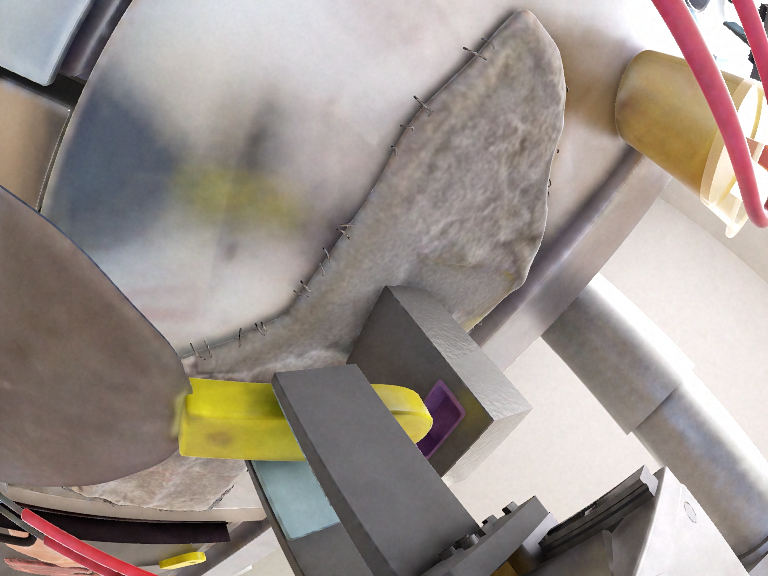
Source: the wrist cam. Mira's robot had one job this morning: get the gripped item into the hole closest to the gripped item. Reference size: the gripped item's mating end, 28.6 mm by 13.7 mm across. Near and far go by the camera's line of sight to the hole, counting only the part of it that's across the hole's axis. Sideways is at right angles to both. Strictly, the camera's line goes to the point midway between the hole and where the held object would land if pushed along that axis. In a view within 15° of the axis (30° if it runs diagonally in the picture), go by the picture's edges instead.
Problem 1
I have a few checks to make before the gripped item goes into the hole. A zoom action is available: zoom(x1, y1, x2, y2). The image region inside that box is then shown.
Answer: zoom(130, 186, 520, 576)
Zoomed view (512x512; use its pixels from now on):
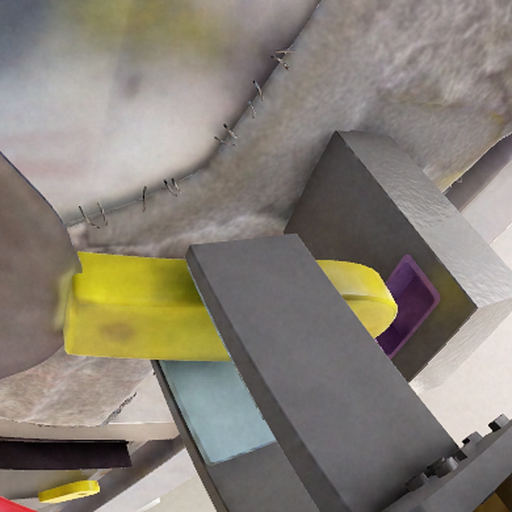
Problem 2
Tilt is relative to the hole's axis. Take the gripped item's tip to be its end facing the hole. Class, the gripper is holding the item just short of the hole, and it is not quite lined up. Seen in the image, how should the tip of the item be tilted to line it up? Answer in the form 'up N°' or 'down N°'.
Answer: up 6°
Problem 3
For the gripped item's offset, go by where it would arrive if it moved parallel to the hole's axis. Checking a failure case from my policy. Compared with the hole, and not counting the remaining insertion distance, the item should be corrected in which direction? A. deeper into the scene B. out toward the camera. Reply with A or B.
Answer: A
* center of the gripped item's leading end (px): x=381, y=309
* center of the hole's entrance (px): x=396, y=310
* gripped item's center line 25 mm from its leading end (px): x=317, y=312
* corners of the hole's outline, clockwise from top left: x=405, y=258, x=436, y=299, x=387, y=357, x=362, y=318
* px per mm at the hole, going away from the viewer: 2.0
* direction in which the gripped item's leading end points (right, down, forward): [0.80, 0.19, 0.57]
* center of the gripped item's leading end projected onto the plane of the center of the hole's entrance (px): x=410, y=303
